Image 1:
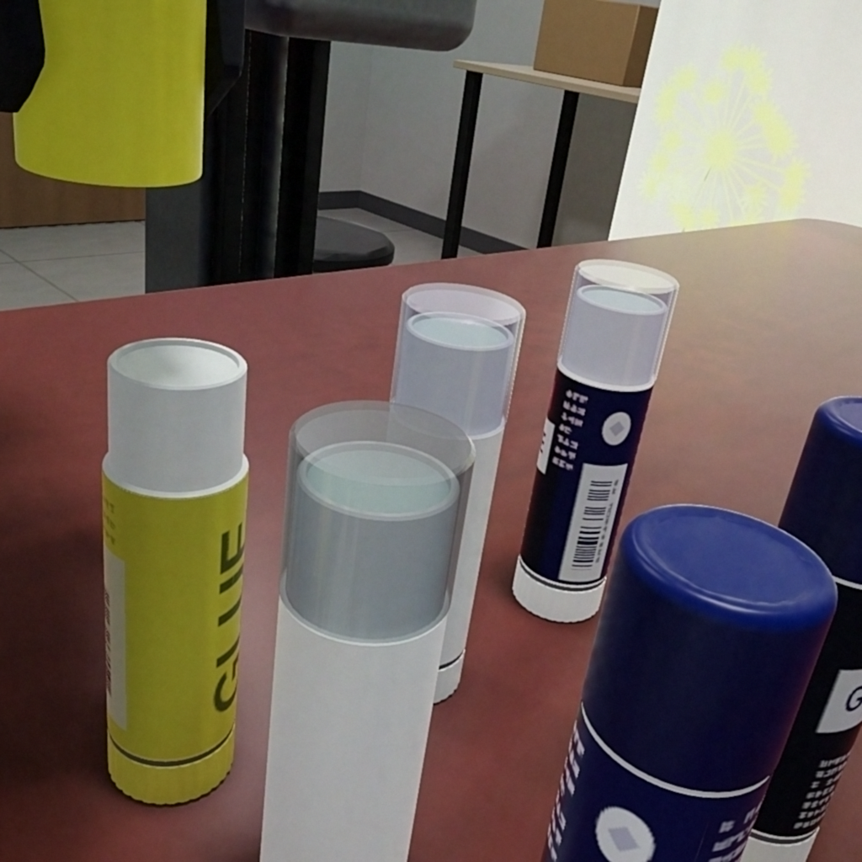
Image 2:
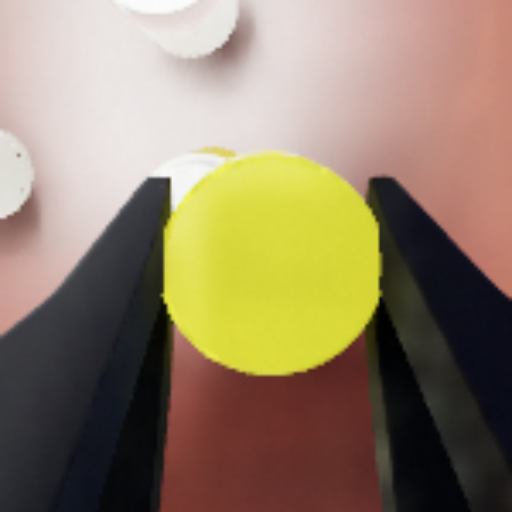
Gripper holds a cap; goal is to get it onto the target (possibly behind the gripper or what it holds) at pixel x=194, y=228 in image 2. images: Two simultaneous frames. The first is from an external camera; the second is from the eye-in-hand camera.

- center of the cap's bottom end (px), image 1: [111, 167]
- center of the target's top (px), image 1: [178, 360]
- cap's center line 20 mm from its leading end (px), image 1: [109, 15]
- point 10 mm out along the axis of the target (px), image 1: [179, 303]
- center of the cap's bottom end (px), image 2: [267, 242]
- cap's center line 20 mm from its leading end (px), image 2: [271, 261]
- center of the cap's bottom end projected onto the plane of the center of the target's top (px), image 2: [263, 219]
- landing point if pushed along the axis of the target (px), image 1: [114, 374]
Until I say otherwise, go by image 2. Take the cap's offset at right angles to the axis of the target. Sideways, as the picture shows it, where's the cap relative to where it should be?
Too far right
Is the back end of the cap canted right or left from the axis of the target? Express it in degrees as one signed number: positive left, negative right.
0
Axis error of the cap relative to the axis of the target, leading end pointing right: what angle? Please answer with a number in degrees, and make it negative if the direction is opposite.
0
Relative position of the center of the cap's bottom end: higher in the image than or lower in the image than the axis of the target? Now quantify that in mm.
higher, 1.7 mm
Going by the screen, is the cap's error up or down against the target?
The error is up on the screen.
